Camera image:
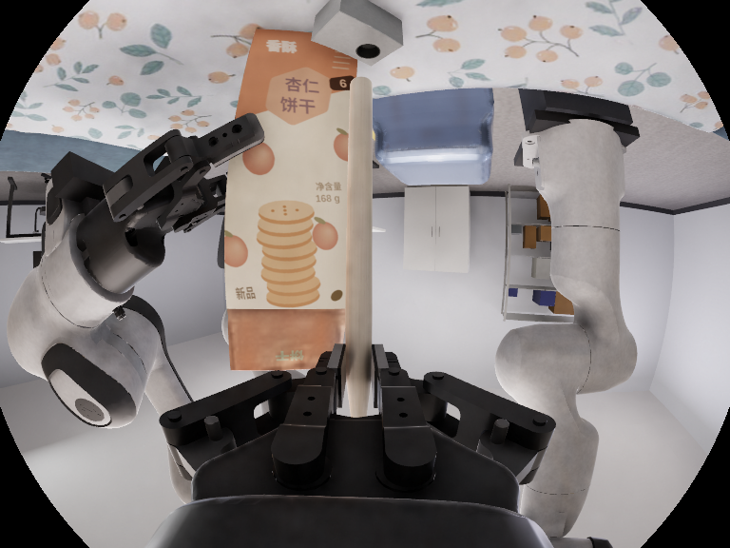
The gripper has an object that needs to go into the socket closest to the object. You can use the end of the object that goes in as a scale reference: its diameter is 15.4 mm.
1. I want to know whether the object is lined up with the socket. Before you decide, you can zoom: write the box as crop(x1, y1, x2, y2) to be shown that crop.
crop(320, 10, 490, 180)
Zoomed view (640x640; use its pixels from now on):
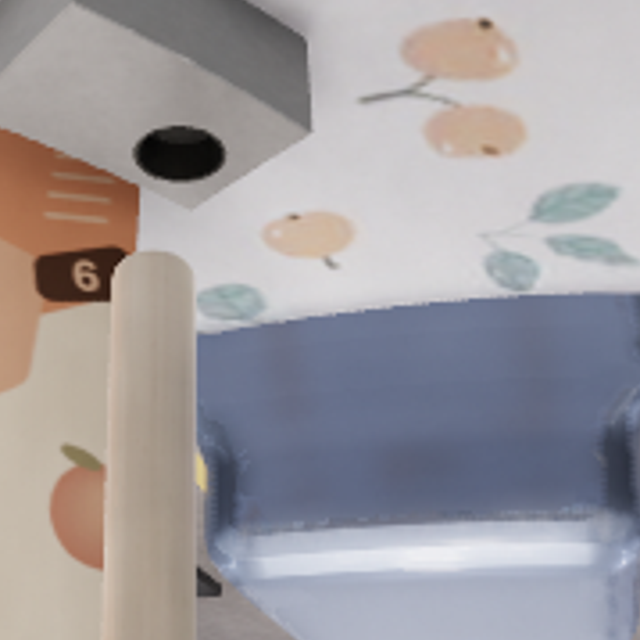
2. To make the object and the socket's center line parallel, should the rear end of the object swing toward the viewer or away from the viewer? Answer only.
away
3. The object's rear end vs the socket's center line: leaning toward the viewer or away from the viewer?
toward
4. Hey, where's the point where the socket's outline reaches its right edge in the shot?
(222, 156)
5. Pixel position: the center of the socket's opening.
(179, 155)
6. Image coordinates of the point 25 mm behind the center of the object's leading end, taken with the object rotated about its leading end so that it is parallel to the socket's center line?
(150, 372)
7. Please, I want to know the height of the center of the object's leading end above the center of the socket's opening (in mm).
37.0
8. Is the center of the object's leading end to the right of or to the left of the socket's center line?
left
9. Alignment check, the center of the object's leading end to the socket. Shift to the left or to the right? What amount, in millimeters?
4.3 mm right
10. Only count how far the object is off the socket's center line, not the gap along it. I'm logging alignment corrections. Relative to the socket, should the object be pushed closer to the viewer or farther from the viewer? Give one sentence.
It should be pushed farther from the viewer.
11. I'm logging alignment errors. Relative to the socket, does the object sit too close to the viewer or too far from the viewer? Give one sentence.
It sits too close to the viewer.
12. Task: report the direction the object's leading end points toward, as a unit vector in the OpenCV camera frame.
[0.01, -1.00, 0.02]
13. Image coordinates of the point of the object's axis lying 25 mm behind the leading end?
(152, 364)
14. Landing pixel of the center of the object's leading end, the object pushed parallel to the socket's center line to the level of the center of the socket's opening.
(159, 132)
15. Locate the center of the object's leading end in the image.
(154, 265)
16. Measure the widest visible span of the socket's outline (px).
85
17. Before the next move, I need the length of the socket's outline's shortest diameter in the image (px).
51
